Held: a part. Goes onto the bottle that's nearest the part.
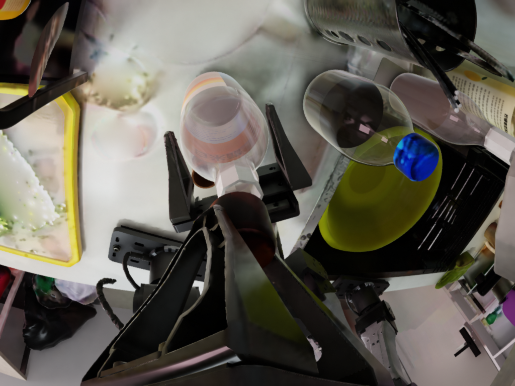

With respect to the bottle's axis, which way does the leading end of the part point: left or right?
right

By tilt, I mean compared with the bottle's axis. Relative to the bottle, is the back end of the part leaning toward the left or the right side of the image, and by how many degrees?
Toward the left side, 2.9 degrees

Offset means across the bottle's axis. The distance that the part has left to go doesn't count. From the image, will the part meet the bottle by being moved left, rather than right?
No

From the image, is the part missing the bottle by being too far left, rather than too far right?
Yes

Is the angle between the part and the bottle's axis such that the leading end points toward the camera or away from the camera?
away

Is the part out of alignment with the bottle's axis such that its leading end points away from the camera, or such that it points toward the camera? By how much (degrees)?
away, 4.5 degrees

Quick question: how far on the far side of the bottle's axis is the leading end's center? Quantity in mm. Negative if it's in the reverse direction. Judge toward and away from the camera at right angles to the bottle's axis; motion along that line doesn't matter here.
-0.8
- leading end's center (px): (237,218)
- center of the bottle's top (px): (241,198)
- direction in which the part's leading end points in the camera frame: [-0.15, -0.50, 0.85]
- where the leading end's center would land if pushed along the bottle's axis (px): (232,199)
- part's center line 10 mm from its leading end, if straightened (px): (241,233)
